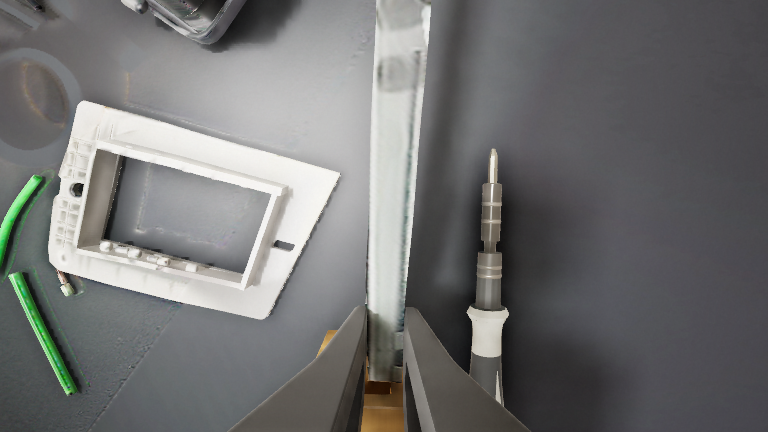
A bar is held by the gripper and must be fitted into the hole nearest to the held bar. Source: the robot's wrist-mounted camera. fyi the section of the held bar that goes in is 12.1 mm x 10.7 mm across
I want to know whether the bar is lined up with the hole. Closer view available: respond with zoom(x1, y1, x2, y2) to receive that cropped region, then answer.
zoom(300, 230, 490, 420)
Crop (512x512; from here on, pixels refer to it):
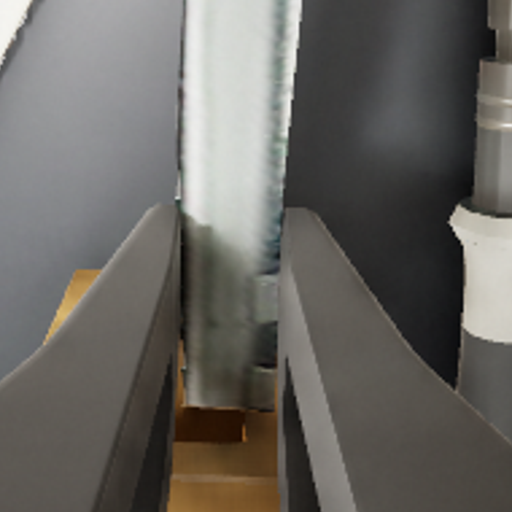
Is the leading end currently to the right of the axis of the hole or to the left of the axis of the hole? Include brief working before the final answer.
Leading end at (229, 375), hole at (190, 411)
Gap along the axis ≈ 3.3 mm
Pushed straight in, it lands at (228, 403)
Its miss has a component of 38.6 px to the right
Scale that way ≈ 8.77 px/mm
Offset = 38.6 / 8.77 = 4.4 mm
=> right
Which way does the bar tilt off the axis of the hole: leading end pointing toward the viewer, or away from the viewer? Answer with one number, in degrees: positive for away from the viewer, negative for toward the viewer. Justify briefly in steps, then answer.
If it were straight, the bar would be seen about 65° from end-on
It's seen about 47° from end-on
Its back end leans 65 - 47 = 18° toward the viewer, so its leading end points away from the viewer
=> 18
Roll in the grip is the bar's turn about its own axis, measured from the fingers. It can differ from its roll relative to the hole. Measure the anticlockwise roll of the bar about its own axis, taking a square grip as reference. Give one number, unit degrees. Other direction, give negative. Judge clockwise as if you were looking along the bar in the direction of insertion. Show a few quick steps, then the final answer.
Across its leading end, its midline runs from (184, 372) to (275, 378)
Square in the fingers, that would run from (184, 373) to (275, 377)
So it's rolled about 2° clockwise
=> -2
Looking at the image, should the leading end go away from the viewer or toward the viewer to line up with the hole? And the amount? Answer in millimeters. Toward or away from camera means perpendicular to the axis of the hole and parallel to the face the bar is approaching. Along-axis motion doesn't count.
toward, 2.2 mm
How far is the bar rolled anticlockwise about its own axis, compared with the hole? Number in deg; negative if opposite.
-1
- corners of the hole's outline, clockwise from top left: (140, 381), (245, 385), (245, 444), (128, 440)
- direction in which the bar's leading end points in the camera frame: [-0.03, 0.92, 0.39]
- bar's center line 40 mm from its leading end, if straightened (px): (242, 29)
